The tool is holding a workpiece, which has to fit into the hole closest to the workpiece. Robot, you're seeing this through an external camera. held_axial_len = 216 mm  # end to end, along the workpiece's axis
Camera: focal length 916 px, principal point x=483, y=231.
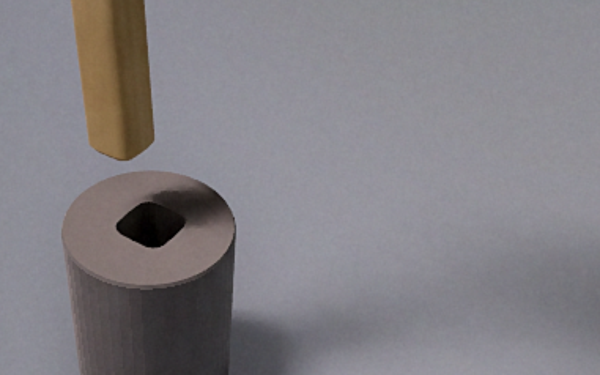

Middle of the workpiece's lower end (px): x=122, y=146
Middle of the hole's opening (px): x=151, y=224
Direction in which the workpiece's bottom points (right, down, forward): [-0.16, 0.76, 0.63]
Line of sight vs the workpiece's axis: 55 degrees
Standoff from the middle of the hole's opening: 12 mm
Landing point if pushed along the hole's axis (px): x=126, y=211
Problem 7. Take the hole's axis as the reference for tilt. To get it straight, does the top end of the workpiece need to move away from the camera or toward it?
Toward
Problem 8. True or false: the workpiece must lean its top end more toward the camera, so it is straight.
True
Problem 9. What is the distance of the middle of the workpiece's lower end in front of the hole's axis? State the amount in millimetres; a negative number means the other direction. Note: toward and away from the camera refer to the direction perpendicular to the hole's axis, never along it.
-3
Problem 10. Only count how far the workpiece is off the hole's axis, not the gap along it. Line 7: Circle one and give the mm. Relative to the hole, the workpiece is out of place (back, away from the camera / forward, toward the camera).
Back, away from the camera, 3 mm
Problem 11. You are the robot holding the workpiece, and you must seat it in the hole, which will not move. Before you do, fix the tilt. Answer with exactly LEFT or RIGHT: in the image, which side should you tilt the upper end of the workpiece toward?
RIGHT
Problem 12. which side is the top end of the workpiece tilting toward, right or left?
left
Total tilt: 6 degrees
